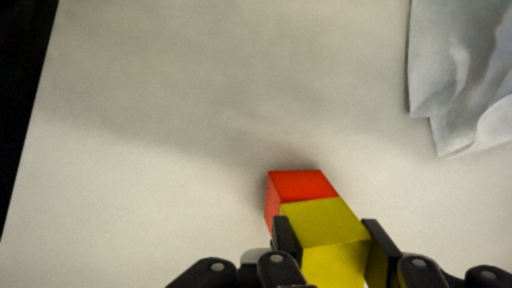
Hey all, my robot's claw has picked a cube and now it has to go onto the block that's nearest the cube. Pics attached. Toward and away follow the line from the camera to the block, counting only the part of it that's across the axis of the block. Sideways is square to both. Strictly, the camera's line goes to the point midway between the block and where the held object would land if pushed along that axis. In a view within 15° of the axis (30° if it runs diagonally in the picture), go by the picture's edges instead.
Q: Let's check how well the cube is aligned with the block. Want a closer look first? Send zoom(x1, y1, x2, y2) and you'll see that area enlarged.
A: zoom(210, 138, 360, 288)
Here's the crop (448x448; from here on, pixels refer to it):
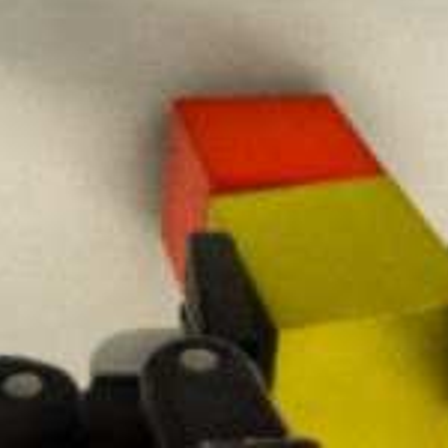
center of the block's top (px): x=295, y=261
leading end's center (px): x=293, y=264
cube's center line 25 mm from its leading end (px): x=358, y=378
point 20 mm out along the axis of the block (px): x=339, y=342
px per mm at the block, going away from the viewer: 5.0
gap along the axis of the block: 3.8 mm
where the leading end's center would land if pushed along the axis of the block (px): x=286, y=251
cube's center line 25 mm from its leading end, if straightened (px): x=351, y=371
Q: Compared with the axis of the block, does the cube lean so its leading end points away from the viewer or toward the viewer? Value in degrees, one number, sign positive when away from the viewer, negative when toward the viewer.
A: -4
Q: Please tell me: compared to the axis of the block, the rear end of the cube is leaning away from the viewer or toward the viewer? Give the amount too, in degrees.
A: away, 4 degrees
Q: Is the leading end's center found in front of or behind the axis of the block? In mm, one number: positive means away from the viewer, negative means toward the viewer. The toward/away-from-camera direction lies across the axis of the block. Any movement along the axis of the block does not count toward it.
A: -2.7
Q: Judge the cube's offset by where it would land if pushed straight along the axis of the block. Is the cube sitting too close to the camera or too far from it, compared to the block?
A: Too close
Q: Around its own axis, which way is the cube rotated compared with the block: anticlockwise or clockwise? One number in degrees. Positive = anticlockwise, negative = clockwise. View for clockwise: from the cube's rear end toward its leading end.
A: 3
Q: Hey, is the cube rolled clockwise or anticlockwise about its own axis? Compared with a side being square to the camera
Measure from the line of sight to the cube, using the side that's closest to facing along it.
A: clockwise
